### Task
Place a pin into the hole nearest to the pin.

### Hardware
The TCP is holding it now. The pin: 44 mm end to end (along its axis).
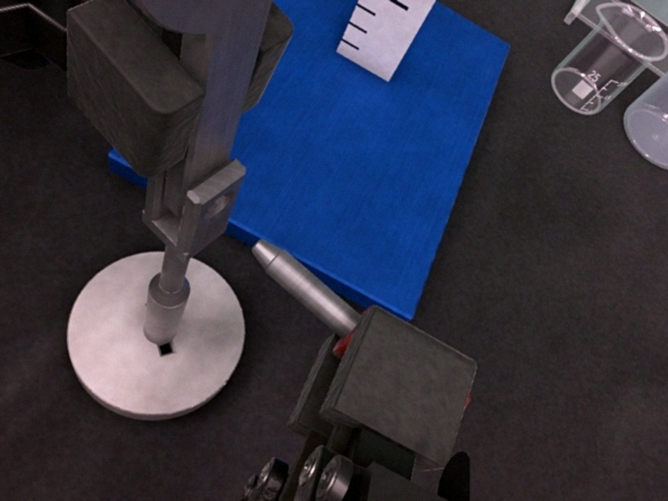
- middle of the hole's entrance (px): (218, 204)
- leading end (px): (256, 244)
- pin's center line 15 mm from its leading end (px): (322, 301)
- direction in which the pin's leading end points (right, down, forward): [-0.76, -0.65, 0.01]
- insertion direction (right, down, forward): [-0.70, -0.71, 0.07]
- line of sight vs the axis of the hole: 75°
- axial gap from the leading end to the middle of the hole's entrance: 11.2 mm
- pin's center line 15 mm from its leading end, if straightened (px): (317, 307)
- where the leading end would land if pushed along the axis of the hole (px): (211, 198)

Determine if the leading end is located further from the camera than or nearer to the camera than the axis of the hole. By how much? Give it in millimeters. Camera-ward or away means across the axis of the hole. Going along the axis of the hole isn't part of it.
6.7 mm nearer

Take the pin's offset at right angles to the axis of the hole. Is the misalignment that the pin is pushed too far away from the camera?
No

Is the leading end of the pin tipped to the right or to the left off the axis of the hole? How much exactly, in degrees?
5° left

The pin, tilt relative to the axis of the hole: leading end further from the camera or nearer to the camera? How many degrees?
3° nearer
